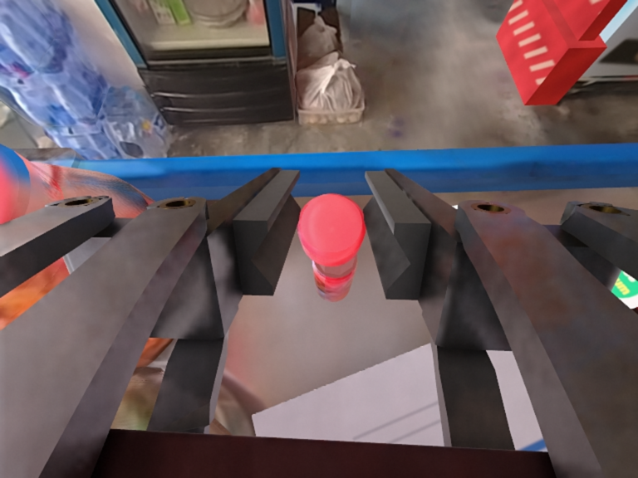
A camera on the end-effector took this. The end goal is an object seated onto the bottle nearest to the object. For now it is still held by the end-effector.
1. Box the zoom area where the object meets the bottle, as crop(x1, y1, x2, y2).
crop(280, 190, 390, 300)
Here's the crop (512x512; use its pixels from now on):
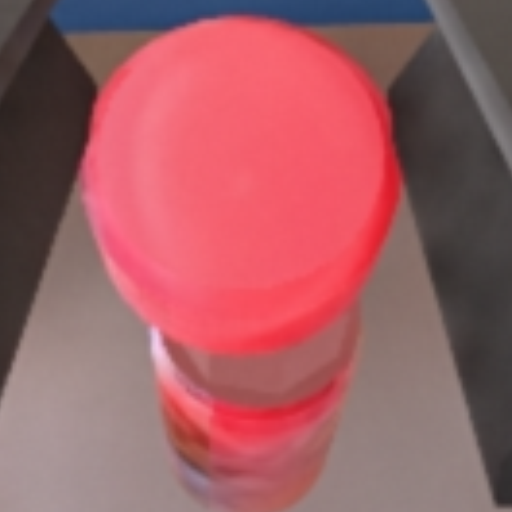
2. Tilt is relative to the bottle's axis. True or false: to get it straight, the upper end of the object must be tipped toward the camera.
False
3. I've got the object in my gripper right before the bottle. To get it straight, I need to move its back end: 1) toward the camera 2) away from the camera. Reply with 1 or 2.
2
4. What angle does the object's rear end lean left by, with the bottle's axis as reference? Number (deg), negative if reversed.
0
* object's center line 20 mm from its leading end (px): x=240, y=149
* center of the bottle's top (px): x=263, y=258
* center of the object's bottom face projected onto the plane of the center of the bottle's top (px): x=235, y=288
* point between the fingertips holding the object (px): x=242, y=16
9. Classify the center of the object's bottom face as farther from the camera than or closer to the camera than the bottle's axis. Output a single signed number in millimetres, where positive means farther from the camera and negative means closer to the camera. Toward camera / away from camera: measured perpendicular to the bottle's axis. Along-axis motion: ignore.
-4
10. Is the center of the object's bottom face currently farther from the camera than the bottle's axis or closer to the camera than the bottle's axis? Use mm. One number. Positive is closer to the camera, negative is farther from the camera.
+4
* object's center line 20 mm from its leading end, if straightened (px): x=243, y=124
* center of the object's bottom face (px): x=239, y=216
